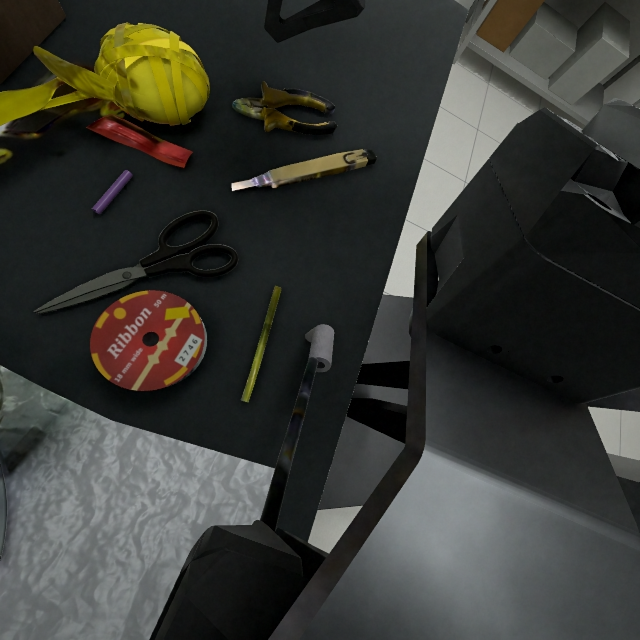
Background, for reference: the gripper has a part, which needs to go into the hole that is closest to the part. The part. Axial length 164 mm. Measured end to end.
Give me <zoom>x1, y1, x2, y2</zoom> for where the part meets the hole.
<zoom>260, 310, 360, 410</zoom>
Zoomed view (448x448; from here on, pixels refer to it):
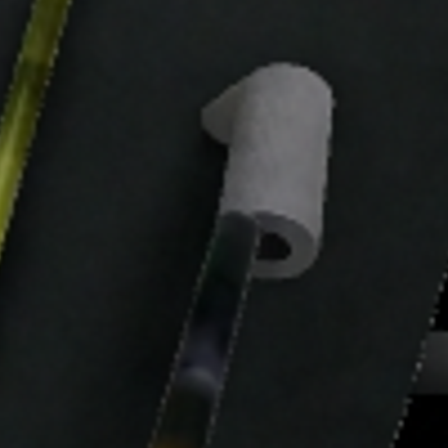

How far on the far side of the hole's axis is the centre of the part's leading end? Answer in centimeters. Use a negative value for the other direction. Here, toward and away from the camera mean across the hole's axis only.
-0.77

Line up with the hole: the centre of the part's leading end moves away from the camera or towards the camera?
Away

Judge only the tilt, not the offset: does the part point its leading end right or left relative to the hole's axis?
Right

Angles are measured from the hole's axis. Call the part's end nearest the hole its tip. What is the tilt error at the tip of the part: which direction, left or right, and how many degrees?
Right, 4°

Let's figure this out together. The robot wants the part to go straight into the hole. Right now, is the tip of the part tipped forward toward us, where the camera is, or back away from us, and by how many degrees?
Back away from us, 5 degrees.

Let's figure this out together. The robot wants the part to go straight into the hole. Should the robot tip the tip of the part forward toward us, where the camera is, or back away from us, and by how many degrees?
Forward toward us, 5 degrees.

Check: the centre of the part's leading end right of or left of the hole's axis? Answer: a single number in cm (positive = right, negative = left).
-0.49
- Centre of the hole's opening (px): (266, 246)
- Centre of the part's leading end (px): (240, 221)
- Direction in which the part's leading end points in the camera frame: [0.17, -0.56, 0.81]
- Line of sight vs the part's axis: 45°
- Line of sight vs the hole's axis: 51°
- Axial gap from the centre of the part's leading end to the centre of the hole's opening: 0.19 cm
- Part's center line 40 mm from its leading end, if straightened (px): (206, 434)
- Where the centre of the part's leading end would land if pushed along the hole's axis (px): (242, 213)
